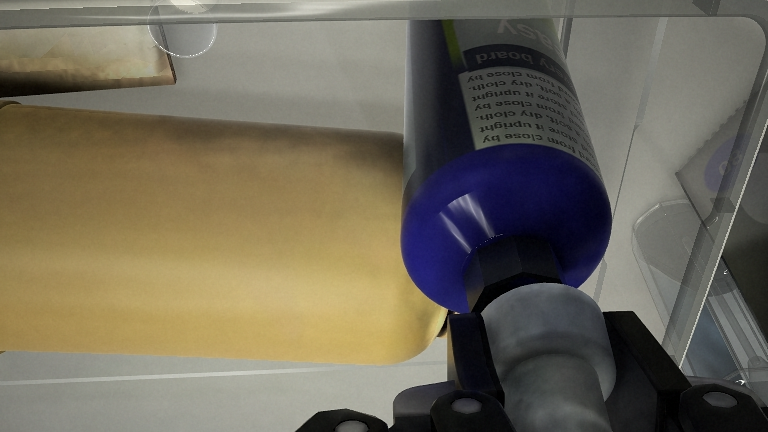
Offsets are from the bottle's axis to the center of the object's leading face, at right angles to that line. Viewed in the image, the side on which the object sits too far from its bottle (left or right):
Right
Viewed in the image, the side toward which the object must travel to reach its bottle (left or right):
Left
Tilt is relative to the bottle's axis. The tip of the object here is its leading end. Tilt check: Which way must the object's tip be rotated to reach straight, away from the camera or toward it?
The tip must be rotated 5° toward the camera.
